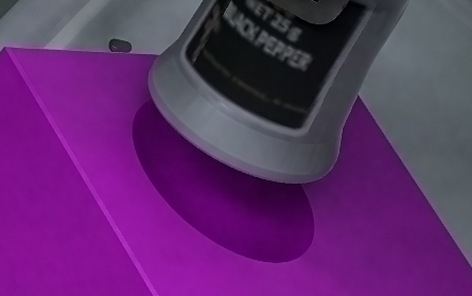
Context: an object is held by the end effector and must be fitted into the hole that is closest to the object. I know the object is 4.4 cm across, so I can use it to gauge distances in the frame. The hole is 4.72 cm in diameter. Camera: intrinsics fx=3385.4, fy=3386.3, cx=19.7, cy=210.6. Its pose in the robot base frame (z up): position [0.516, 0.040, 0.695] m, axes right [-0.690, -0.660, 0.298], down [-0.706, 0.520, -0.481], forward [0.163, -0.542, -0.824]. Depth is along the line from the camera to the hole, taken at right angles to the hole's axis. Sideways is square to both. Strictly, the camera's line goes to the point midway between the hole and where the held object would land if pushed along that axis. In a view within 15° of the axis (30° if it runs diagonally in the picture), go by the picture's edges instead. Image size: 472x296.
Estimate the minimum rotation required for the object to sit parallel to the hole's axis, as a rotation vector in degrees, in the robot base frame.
[-1, -10, -4]
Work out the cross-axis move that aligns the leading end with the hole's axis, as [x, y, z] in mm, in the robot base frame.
[-5.5, 0.0, 0.0]
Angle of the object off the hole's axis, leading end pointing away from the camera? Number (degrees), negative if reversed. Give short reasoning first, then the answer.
If it were straight, the object would be seen about 60° from end-on
It's seen about 63° from end-on
Its tail end leans 63 - 60 = 3° away from the camera, so its leading end points toward the camera
Final answer: -3
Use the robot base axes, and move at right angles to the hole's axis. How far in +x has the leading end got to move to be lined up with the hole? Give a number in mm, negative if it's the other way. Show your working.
Move right ≈ 5.4 mm, along [-0.99, -0.14, -0.06]
Move away from the camera ≈ -0.8 mm, along [0.15, -0.91, -0.38]
x: 5.4 × -0.99 + -0.8 × 0.15 = -5.5 mm
Final answer: -5.5
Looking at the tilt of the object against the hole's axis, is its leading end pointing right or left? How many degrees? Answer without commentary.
11° right
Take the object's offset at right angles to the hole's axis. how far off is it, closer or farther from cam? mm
farther, 0.8 mm
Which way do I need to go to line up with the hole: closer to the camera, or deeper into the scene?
Closer to the camera.
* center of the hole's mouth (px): [224, 177]
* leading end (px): [239, 121]
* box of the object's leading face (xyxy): [145, 58, 332, 186]
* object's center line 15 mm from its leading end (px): [270, 65]
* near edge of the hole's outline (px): [186, 221]
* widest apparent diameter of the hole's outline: 220 px
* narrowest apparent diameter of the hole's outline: 112 px
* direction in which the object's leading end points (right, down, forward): [-0.40, 0.77, 0.49]
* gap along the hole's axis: 12.7 mm
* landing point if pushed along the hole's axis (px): [206, 159]
